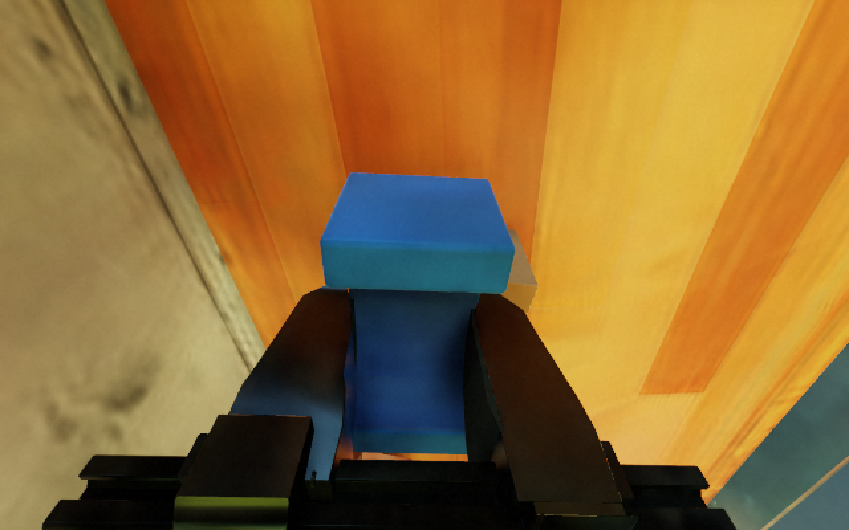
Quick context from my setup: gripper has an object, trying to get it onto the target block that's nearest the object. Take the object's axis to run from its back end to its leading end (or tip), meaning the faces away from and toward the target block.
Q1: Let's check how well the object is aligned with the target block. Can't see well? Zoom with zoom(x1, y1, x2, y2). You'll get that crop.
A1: zoom(150, 40, 640, 530)
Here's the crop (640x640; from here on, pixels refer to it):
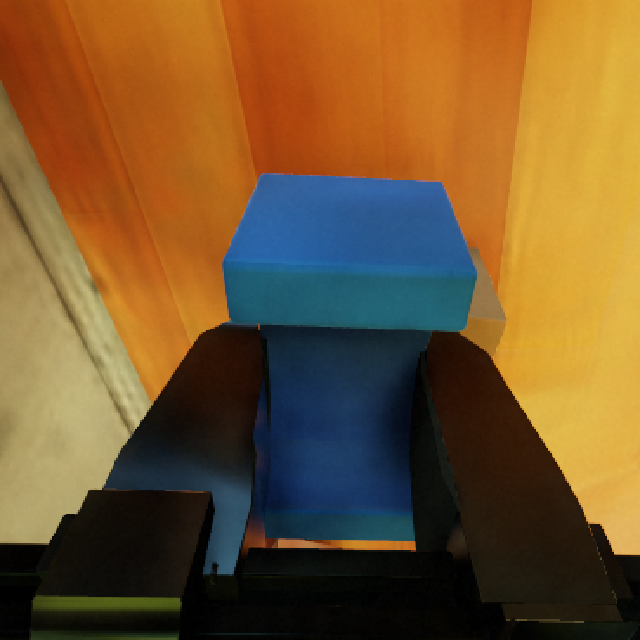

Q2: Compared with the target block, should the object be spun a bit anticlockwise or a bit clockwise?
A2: clockwise

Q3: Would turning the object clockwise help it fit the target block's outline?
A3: Yes.

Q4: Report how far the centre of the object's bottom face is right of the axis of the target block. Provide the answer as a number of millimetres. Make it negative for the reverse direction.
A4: -15.7

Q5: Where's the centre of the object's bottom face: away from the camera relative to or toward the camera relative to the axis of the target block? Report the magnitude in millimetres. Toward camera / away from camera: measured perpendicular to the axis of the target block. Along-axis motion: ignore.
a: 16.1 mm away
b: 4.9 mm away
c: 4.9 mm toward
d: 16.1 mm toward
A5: d

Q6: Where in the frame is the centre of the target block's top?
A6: (424, 365)

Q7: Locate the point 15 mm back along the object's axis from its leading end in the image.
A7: (344, 374)

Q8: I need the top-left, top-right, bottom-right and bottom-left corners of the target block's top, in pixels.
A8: (369, 304), (511, 320), (470, 416), (349, 404)

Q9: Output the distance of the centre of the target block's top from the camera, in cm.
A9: 10.7 cm

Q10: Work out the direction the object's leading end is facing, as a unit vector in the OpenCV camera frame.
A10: [-0.01, -0.57, 0.83]

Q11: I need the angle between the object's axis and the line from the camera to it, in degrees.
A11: 38

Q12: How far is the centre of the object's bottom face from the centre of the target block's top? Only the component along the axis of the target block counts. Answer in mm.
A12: 2.8 mm

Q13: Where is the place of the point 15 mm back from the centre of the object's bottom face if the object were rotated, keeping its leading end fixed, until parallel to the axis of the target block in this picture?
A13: (343, 375)
